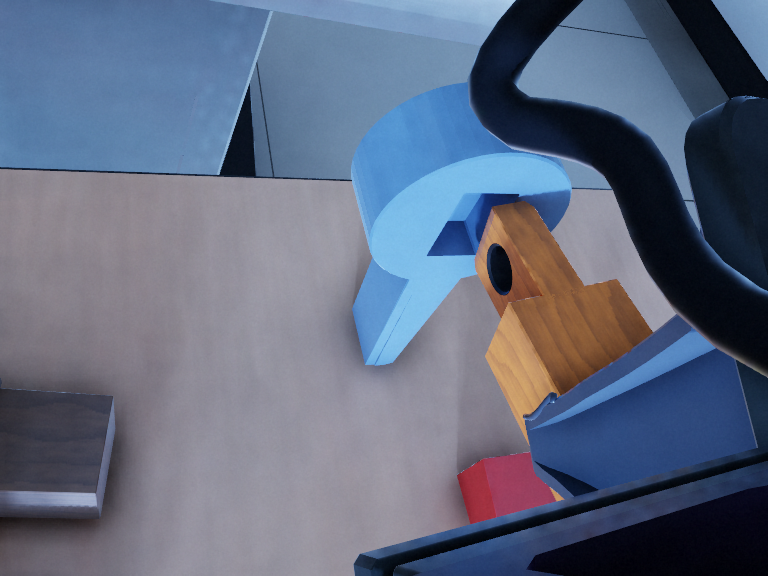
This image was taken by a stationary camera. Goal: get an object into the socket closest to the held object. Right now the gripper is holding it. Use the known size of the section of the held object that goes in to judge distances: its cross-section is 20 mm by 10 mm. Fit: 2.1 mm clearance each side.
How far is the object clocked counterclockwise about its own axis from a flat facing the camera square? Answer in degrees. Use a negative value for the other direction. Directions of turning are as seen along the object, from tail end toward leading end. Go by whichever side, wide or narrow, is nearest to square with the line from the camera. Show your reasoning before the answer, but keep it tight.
Across its leading end, its midline runs from [480, 233] to [515, 227]
Square to the camera, that would run from [481, 240] to [515, 220]
So it's rolled about 33° clockwise
Final answer: -33
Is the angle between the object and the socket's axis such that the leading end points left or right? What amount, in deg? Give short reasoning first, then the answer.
Leading end at [498, 230]
30 mm back along its center line: [557, 332]
If it were straight, that would be at [541, 343]
The difference has a component of 18.8 px right
At about 4.79 px/mm, that's 18.8 / 4.79 = 3.9 mm
Its tail end leans asin(3.9 / 30) = 7° that way, so its leading end points left
Final answer: Left, 7°
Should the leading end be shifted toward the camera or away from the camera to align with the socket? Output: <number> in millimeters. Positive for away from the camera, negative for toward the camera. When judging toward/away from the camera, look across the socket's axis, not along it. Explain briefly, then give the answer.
Leading end at [498, 230], socket at [471, 226]
Gap along the axis ≈ 1.9 mm
Pushed straight in, it lands at [496, 224]
Its miss has a component of 6.7 px away from the camera
Scale that way ≈ 2.2 px/mm
Offset = 6.7 / 2.2 = 3.0 mm
Final answer: -3.0
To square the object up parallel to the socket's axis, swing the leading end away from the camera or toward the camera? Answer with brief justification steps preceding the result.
If it were straight, the object would be seen about 60° from end-on
It's seen about 56° from end-on
Its tail end leans 60 - 56 = 4° toward the camera, so its leading end points away from the camera
Final answer: Toward
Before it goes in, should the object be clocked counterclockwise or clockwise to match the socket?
clockwise
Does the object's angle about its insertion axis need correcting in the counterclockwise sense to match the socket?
No.
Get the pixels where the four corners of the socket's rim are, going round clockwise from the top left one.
[464, 192], [520, 193], [476, 255], [426, 256]
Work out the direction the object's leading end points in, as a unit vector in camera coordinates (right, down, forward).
[-0.32, -0.77, 0.56]
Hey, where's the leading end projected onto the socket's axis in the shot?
[473, 232]
